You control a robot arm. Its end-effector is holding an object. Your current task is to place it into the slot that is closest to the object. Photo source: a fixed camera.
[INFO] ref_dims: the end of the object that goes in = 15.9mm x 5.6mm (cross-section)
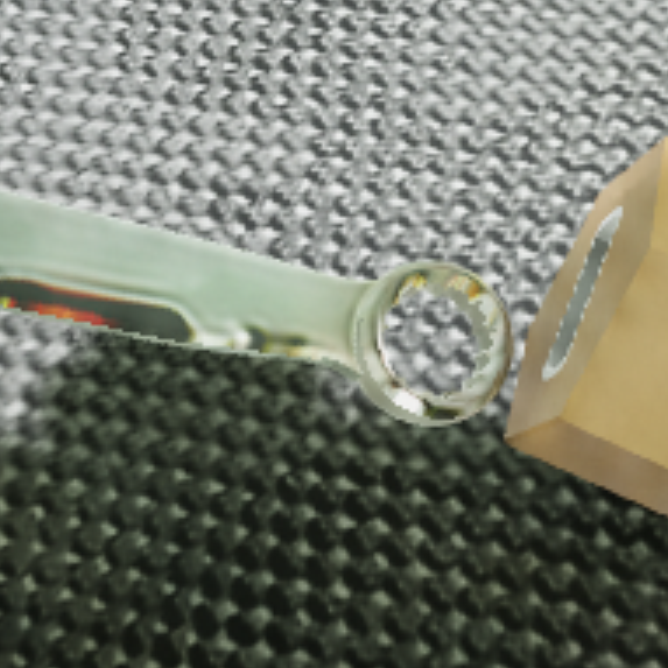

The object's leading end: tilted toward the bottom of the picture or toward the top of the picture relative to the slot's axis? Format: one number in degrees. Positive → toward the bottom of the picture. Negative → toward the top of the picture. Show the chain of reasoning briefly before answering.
Leading end at (506, 362)
30 mm back along its center line: (200, 285)
If it were straight, that would be at (219, 228)
The difference has a component of 56.5 px toward the bottom of the picture
At about 10.98 px/mm, that's 56.5 / 10.98 = 5.1 mm
Its back end leans asin(5.1 / 30) = 10° that way, so its leading end points toward the top of the picture
Answer: -10

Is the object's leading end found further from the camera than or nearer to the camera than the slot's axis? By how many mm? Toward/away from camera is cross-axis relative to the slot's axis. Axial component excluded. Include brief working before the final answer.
Leading end at (506, 362), slot at (582, 292)
Gap along the axis ≈ 2.8 mm
Pushed straight in, it lands at (532, 373)
Its miss has a component of 10.1 px further from the camera
Scale that way ≈ 2.26 px/mm
Offset = 10.1 / 2.26 = 4.5 mm
Answer: Further, 4.5 mm

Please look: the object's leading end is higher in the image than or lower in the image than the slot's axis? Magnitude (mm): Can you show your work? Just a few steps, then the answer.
Leading end at (506, 362), slot at (582, 292)
Gap along the axis ≈ 2.8 mm
Pushed straight in, it lands at (532, 373)
Its miss has a component of 94.9 px toward the bottom of the picture
Scale that way ≈ 10.22 px/mm
Offset = 94.9 / 10.22 = 9.3 mm
Answer: Lower, 9.3 mm

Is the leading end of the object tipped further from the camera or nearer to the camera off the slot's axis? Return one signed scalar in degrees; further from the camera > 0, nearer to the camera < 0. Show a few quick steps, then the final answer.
If it were straight, the object would be seen about 79° from end-on
It's seen about 70° from end-on
Its back end leans 79 - 70 = 9° nearer to the camera, so its leading end points further from the camera
Answer: +9
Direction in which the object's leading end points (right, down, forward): [0.88, 0.23, 0.42]
